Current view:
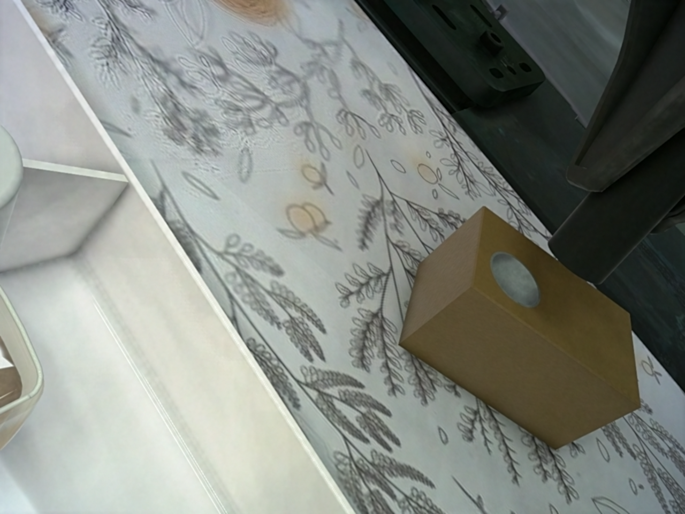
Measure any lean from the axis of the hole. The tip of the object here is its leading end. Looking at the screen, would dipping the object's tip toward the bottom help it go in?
No

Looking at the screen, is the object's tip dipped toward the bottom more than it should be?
Yes

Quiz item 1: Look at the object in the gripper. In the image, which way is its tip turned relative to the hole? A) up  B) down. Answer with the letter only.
B

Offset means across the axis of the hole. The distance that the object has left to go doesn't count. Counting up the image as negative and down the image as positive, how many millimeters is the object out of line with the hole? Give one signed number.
+5 mm

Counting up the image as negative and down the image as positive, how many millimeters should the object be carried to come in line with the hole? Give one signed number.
-5 mm

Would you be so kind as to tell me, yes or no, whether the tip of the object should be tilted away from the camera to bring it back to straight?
Yes

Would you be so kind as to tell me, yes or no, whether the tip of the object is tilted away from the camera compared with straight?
No

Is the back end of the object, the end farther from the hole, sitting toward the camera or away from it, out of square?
Away from it

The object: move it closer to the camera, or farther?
Farther

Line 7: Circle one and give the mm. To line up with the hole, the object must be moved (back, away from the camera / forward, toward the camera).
Back, away from the camera, 7 mm

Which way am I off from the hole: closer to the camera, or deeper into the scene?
Closer to the camera.
